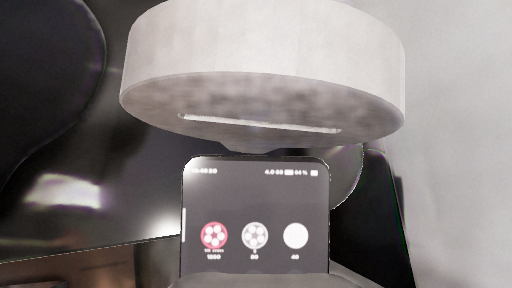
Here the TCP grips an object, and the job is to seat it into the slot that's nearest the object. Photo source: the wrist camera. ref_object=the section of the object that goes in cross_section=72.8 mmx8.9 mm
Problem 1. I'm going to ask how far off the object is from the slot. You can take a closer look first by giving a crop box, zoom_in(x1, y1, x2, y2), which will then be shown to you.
zoom_in(90, 8, 370, 288)
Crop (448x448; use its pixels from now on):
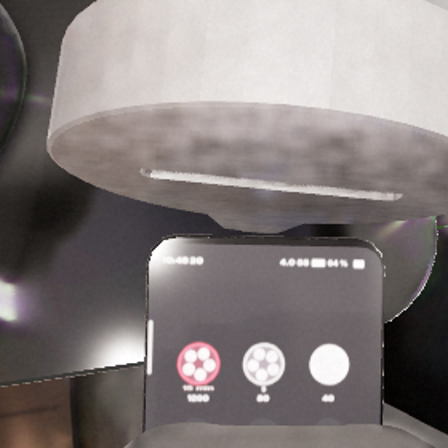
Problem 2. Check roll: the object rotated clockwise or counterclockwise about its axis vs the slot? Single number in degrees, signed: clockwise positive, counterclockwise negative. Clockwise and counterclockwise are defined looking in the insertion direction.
-1
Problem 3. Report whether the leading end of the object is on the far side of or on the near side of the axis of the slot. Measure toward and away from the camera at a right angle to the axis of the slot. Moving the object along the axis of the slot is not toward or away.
far side
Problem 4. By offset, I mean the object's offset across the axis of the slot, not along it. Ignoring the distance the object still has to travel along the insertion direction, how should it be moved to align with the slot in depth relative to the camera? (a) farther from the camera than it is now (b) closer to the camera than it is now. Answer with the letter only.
b
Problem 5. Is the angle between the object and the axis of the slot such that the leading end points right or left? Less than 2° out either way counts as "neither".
left
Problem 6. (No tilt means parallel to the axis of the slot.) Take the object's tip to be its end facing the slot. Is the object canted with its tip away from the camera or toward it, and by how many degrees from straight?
Tip toward the camera, 8°
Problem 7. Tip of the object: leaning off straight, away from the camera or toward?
Toward
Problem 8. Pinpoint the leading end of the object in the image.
(268, 235)
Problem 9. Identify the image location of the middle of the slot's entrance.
(272, 185)
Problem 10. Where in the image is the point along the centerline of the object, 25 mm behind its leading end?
(266, 317)
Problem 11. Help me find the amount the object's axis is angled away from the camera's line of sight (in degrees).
90
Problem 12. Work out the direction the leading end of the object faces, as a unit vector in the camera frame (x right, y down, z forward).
[0.02, -1.00, 0.04]
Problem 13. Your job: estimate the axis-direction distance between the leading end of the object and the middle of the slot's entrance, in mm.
11.8
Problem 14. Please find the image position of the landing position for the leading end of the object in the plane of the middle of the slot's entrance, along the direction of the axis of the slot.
(271, 198)
